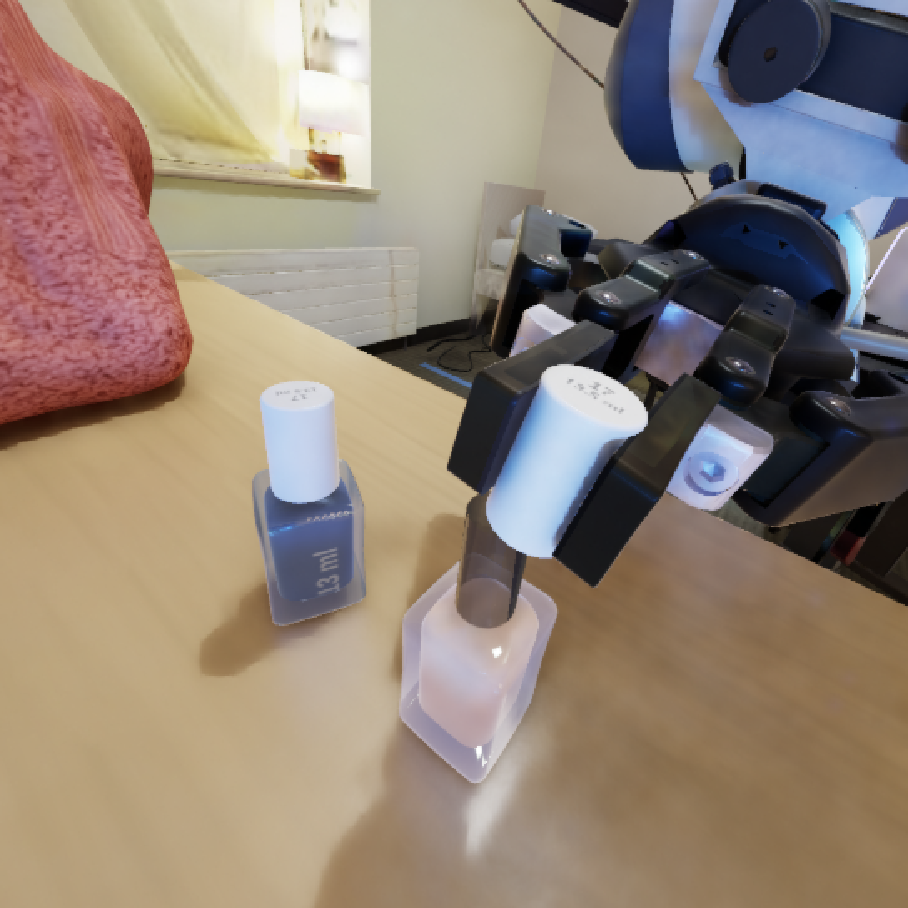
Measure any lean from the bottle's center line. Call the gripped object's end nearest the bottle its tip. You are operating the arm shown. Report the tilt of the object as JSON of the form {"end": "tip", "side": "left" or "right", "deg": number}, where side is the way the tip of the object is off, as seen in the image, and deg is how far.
{"end": "tip", "side": "left", "deg": 11}

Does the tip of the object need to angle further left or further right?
Further right

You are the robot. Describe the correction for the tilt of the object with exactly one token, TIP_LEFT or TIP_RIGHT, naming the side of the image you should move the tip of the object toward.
TIP_RIGHT

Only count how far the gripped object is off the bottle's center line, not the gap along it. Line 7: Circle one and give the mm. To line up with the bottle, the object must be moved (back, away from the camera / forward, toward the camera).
Back, away from the camera, 2.4 mm

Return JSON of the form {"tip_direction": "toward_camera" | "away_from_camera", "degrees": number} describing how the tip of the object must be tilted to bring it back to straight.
{"tip_direction": "toward_camera", "degrees": 4}

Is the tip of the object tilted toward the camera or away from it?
away

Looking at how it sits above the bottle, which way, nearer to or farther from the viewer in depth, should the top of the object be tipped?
Away from the viewer

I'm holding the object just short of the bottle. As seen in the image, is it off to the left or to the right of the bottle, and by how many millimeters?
To the right, 5.6 mm
